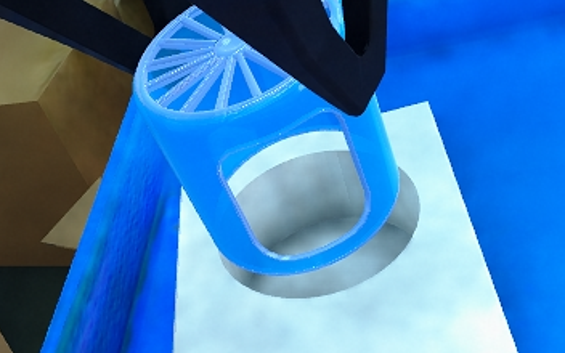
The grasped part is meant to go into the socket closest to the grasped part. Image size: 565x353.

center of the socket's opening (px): (314,218)
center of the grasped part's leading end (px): (300,196)
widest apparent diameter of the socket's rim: 208 px
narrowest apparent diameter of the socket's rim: 141 px
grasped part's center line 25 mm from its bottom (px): (273,133)
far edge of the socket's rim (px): (294,157)
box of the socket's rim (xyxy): [217, 150, 420, 298]
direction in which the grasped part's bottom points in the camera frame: [0.37, 0.62, 0.69]
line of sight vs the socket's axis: 47°
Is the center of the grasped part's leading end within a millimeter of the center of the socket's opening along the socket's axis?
no
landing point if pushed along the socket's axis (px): (310,225)
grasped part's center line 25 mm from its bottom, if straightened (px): (278,128)
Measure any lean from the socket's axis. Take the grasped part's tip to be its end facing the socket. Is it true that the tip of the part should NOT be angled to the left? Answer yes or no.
no
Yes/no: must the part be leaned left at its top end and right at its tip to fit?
no
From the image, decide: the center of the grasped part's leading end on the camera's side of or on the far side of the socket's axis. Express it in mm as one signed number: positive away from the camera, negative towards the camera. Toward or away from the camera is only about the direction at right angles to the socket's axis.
-2.4
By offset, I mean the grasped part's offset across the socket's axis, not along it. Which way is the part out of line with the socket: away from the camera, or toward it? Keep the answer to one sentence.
It is out of line toward the camera.
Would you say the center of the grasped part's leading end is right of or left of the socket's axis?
left
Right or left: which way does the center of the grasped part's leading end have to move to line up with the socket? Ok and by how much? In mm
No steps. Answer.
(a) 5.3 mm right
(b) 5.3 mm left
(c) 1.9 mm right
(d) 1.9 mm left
c
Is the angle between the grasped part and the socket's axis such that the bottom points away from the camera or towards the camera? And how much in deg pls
3° away
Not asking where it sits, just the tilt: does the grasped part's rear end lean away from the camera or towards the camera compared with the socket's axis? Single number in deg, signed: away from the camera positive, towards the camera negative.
-3
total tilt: 5°
